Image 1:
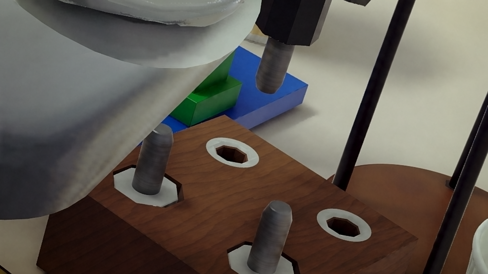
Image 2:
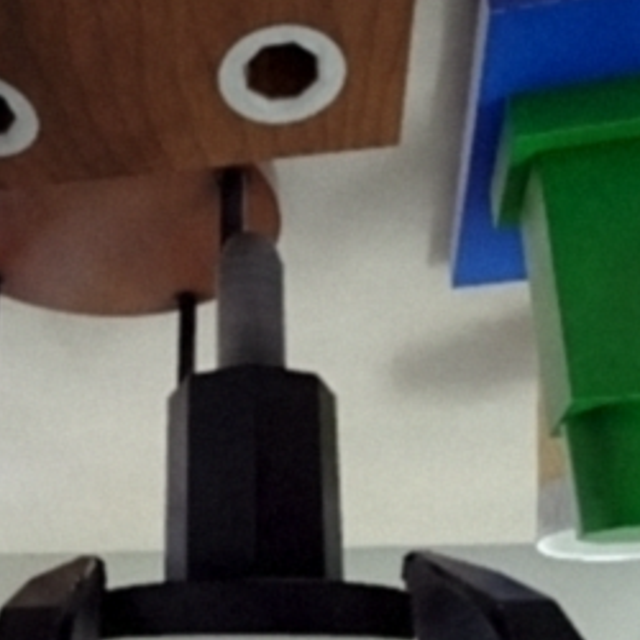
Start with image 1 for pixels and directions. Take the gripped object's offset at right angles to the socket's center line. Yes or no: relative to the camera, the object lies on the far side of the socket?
No
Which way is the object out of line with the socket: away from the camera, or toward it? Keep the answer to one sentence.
It is out of line toward the camera.
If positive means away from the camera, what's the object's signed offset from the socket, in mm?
-3.4 mm
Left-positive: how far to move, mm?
4.3 mm
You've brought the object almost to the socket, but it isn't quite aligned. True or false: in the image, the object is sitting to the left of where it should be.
False
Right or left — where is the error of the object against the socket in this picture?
Right
